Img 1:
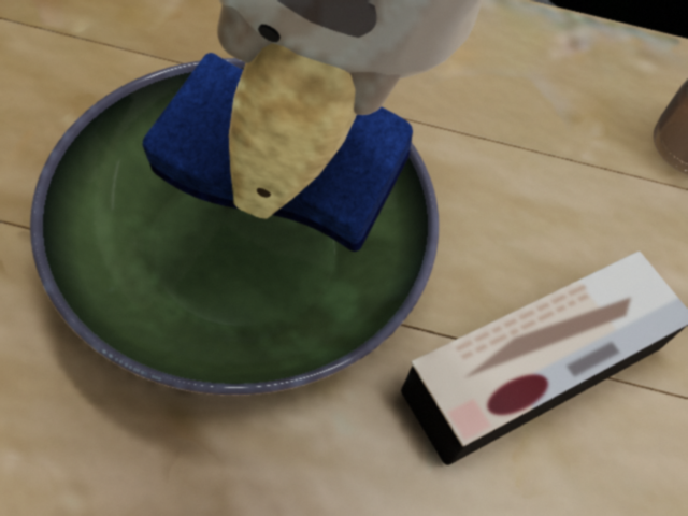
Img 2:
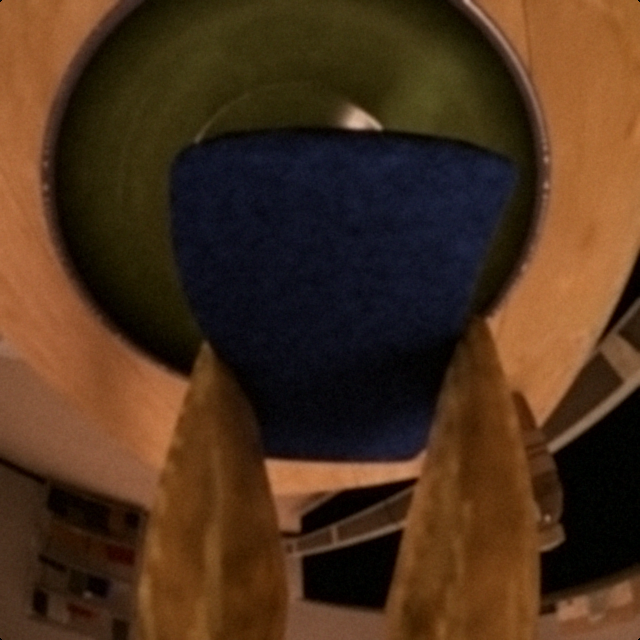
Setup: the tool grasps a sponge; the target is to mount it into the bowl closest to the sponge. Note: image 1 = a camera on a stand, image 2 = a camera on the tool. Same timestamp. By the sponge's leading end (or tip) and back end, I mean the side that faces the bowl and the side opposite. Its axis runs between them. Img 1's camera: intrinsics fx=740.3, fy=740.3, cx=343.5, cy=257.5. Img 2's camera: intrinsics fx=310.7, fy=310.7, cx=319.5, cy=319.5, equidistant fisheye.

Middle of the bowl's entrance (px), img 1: [241, 201]
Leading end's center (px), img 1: [281, 161]
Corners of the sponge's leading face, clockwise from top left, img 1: [207, 77], [414, 141], [365, 257], [143, 181]
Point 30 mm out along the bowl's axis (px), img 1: [240, 165]
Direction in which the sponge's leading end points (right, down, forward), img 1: [-0.01, 0.47, 0.88]
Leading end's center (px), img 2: [341, 321]
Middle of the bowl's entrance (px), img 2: [291, 241]
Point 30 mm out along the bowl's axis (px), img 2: [288, 295]
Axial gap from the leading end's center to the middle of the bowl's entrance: 25.8 mm
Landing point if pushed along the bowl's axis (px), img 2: [334, 274]
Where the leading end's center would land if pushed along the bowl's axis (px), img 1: [279, 191]
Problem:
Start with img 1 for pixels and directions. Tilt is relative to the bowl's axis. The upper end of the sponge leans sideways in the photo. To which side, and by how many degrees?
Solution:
Left, 6°
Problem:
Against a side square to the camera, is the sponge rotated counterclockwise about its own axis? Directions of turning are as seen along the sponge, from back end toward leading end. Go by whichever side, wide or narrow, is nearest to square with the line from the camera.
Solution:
No
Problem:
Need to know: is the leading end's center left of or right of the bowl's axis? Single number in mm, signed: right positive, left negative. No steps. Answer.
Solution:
19.9
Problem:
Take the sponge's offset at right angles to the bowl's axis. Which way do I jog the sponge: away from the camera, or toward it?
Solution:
toward
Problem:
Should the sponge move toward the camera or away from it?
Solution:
toward
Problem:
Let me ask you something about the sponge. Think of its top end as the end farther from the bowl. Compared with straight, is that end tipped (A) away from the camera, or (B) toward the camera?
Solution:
B
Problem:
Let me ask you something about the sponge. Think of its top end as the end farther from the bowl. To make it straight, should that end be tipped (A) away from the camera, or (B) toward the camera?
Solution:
A
